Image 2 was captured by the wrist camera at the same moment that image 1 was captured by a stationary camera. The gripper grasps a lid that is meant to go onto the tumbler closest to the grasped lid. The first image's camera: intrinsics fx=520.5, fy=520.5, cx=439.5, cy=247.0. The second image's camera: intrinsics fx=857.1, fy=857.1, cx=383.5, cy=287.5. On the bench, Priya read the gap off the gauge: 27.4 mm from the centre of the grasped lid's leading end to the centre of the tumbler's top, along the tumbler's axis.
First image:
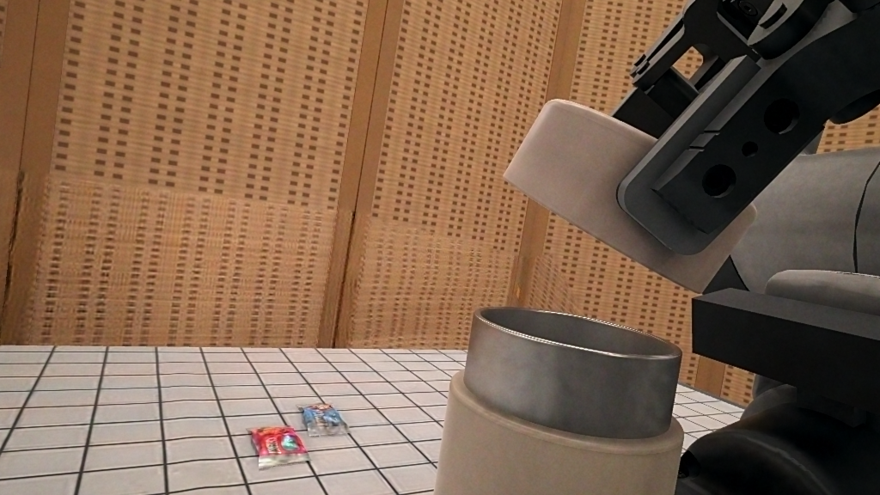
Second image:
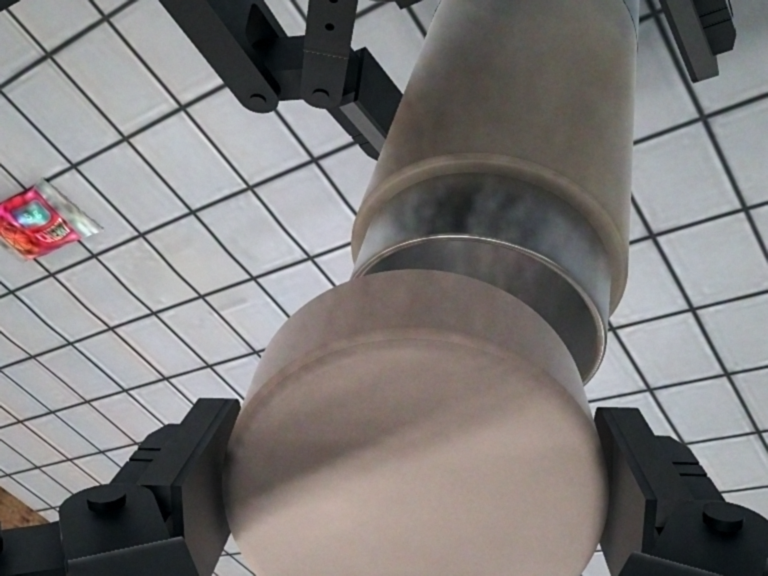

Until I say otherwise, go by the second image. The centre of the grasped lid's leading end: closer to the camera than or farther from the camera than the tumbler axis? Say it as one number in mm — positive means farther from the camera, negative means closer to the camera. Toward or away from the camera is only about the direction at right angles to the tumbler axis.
-3
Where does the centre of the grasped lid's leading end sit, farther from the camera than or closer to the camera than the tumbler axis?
closer
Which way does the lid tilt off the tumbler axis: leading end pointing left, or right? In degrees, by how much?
left, 7°
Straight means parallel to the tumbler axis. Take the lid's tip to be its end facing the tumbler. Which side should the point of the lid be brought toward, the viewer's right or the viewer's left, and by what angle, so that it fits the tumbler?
The viewer's right, 7°
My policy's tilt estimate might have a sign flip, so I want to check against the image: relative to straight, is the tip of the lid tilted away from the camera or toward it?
The tip is tilted away from the camera.
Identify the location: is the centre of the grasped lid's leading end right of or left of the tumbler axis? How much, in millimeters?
left, 7 mm
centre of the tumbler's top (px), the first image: [573, 327]
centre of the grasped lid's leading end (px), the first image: [596, 232]
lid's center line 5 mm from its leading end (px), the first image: [606, 217]
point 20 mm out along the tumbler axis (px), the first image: [584, 256]
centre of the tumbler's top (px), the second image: [470, 334]
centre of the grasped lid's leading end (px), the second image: [416, 422]
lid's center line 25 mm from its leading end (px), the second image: [413, 506]
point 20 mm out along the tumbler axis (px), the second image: [454, 408]
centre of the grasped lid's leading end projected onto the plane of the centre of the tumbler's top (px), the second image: [441, 318]
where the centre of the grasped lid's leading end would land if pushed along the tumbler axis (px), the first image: [581, 325]
